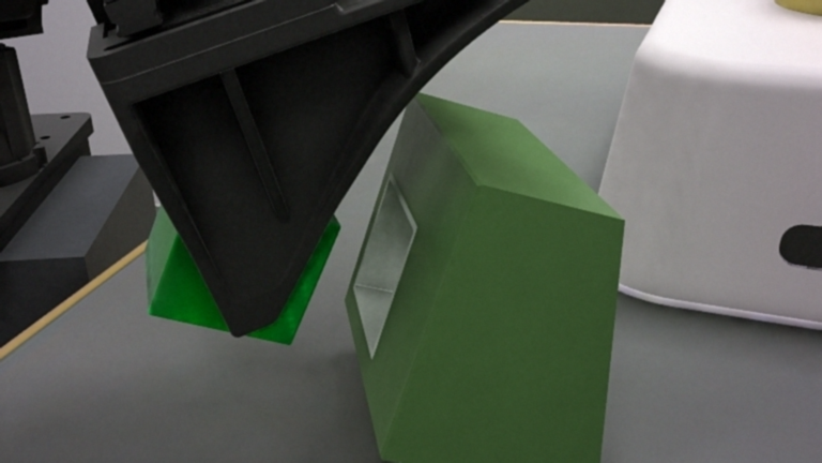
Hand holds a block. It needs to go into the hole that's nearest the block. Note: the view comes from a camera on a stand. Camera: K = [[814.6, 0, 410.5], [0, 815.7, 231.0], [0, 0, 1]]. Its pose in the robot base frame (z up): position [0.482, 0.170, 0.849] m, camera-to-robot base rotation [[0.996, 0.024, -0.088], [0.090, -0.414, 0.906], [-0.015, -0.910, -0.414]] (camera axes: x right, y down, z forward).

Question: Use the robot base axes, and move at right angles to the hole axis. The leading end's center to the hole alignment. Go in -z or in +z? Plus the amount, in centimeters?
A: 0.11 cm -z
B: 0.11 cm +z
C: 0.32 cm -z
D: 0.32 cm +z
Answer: D
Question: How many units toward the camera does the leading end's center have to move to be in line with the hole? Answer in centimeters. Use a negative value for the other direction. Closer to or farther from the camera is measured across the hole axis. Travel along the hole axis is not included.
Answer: 0.06
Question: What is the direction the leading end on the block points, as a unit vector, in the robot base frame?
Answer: [0.83, 0.36, -0.43]
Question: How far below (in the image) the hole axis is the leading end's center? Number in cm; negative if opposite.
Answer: 0.35
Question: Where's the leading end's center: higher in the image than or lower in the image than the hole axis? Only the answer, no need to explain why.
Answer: lower
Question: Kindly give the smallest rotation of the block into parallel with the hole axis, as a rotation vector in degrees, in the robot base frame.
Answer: [0, -7, -7]
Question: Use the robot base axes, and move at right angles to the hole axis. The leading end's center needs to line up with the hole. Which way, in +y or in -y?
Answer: +y
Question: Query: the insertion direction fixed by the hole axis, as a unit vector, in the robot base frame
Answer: [0.91, 0.26, -0.32]
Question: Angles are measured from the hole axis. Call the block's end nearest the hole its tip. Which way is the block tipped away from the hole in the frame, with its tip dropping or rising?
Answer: dropping
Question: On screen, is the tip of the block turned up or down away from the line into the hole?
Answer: down
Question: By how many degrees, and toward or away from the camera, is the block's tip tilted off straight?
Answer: 9 degrees, away from the camera.
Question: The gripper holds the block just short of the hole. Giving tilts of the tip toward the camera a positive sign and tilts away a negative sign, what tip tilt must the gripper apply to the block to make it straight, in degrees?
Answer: +9°
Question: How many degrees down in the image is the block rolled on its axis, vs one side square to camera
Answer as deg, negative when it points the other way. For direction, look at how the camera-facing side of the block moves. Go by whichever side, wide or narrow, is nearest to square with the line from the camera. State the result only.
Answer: 21
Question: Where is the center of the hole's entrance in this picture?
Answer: [381, 260]
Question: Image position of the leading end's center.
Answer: [302, 256]
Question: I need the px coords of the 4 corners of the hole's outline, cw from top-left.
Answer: [389, 178], [413, 230], [372, 351], [355, 285]
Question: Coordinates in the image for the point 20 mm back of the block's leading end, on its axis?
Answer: [236, 238]
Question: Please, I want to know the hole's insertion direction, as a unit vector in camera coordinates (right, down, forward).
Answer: [0.94, 0.21, 0.29]
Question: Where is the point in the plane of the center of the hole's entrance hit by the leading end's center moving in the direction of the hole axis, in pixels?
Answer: [378, 272]
